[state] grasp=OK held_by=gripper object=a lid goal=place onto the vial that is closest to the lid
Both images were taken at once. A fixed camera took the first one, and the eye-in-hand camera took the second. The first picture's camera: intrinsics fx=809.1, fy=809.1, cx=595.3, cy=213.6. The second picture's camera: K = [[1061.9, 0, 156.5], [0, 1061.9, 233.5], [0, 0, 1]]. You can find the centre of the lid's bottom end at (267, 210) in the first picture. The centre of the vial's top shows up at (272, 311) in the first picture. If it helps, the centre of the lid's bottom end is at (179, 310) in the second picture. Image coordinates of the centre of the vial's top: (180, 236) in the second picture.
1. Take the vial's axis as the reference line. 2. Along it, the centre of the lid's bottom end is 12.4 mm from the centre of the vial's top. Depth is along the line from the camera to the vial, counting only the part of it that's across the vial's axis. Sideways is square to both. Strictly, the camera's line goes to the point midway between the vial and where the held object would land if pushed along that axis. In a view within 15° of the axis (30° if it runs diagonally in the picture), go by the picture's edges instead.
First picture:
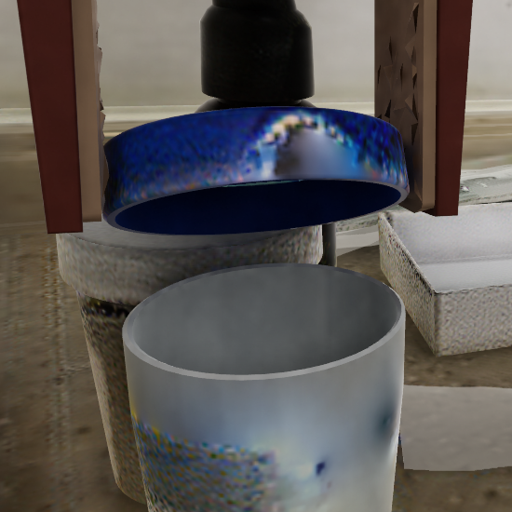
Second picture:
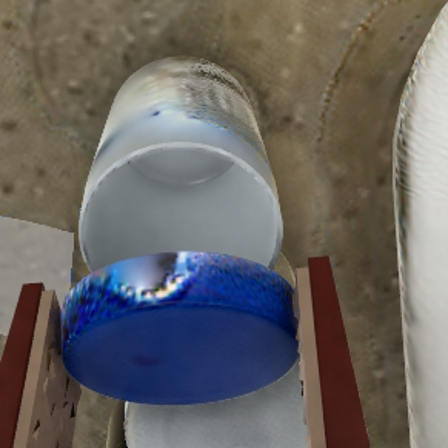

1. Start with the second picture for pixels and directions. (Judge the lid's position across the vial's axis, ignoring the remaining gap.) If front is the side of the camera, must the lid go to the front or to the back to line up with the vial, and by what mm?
To the front, 7.5 mm.

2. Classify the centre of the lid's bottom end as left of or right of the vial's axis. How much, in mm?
Left, 0.1 mm
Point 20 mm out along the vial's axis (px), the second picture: (179, 297)
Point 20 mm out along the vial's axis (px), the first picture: (267, 173)
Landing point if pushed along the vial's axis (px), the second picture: (179, 272)

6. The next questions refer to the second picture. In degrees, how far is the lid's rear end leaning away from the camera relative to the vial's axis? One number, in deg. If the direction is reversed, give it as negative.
29.2

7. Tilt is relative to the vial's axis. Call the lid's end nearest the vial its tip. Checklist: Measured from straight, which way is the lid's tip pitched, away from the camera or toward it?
The tip is pitched 29.2° toward the camera.
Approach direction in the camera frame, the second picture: [0.02, -0.49, 0.87]
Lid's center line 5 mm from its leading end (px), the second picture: (180, 336)
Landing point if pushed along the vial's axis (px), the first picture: (269, 289)

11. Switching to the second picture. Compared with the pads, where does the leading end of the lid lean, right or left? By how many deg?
Left, 1.1°
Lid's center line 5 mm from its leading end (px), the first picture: (263, 176)
